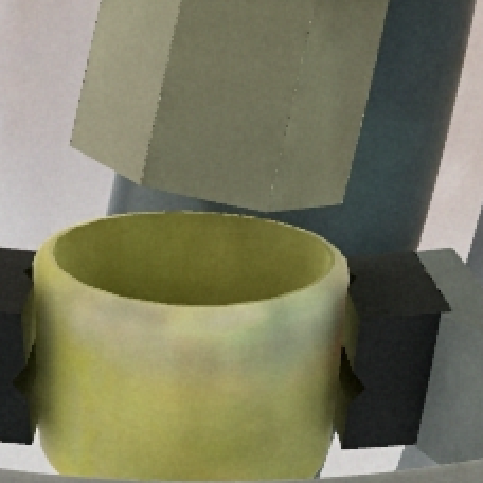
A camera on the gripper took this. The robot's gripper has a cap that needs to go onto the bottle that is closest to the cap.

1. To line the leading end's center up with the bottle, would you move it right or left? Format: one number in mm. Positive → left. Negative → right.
0.4
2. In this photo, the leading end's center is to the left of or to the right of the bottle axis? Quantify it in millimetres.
0.4 mm right
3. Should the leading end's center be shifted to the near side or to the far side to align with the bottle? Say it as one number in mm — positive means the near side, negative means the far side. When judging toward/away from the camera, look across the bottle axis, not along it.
3.7
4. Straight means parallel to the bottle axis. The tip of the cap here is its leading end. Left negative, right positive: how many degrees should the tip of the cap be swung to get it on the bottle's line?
10°
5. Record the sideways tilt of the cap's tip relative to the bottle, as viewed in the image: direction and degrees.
Left, 10°
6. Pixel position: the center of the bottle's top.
(207, 165)
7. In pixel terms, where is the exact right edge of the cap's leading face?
(349, 254)
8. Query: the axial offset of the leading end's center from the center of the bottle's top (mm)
10.9
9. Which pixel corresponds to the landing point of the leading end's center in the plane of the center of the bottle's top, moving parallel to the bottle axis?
(213, 158)
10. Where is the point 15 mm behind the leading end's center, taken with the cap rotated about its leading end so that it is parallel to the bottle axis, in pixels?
(163, 366)
